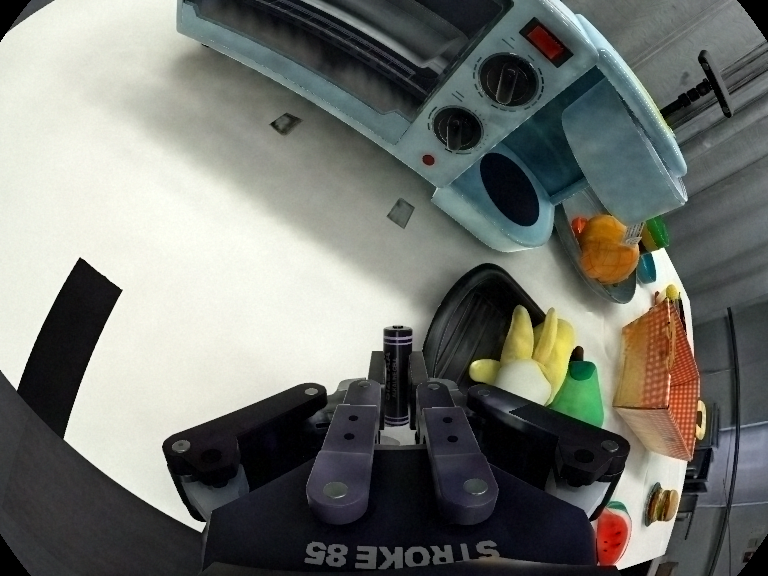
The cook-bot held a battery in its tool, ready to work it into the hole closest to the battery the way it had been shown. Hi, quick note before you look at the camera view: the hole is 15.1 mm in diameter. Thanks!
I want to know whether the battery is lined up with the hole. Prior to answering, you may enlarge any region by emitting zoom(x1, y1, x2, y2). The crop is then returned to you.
zoom(300, 350, 460, 510)
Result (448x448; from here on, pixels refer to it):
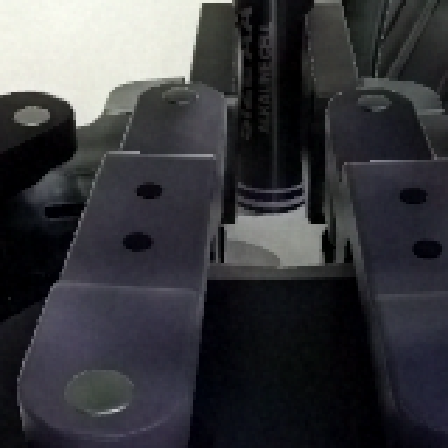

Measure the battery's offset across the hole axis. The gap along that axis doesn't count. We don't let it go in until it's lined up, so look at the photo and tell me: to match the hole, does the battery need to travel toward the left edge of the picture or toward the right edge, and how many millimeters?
Toward the left edge, 3.1 mm

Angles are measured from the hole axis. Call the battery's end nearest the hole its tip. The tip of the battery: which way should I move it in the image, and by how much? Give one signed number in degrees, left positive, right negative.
11°

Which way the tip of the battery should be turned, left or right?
It should be turned to the left.

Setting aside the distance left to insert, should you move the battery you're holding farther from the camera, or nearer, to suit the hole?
Nearer

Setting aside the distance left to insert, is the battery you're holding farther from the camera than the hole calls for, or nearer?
Farther

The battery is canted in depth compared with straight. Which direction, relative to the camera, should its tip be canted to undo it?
Toward the camera

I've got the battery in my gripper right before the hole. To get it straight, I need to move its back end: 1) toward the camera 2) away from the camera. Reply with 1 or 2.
2
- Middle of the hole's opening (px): [240, 254]
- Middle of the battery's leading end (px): [270, 198]
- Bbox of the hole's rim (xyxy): [199, 238, 281, 270]
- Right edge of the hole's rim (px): [281, 262]
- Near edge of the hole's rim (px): [236, 267]
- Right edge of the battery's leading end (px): [308, 200]
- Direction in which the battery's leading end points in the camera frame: [0.00, 1.00, 0.03]
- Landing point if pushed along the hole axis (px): [258, 249]
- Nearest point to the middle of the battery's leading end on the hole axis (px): [252, 202]
